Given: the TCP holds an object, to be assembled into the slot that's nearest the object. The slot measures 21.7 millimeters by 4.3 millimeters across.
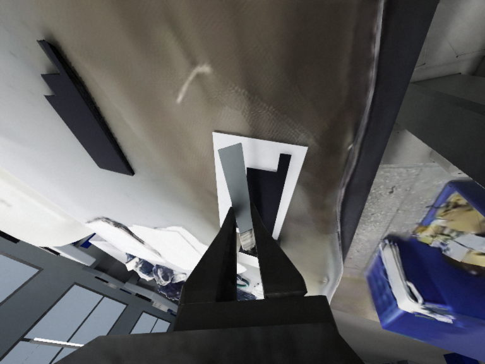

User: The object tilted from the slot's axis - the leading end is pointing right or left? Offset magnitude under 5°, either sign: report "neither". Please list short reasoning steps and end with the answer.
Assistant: Leading end at (250, 248)
50 mm back along its center line: (245, 227)
If it were straight, that would be at (251, 227)
The difference has a component of 5.2 px left
At about 0.9 px/mm, that's 5.2 / 0.9 = 5.8 mm
Its tail end leans asin(5.8 / 50) = 7° that way, so its leading end points right
Answer: Right

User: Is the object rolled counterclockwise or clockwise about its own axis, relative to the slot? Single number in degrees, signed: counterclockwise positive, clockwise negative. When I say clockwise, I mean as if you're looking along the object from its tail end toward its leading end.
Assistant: 40

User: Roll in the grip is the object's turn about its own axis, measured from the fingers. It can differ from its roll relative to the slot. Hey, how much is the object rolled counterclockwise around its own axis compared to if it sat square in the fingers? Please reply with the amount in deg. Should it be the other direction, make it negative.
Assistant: 21
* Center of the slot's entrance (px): (251, 251)
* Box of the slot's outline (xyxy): [243, 248, 259, 255]
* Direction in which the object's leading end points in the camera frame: [0.12, 0.75, 0.65]

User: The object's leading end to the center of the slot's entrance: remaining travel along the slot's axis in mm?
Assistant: Hard to tell at this size: about 0 to 21 mm. A closer look would help.
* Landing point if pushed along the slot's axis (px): (249, 251)
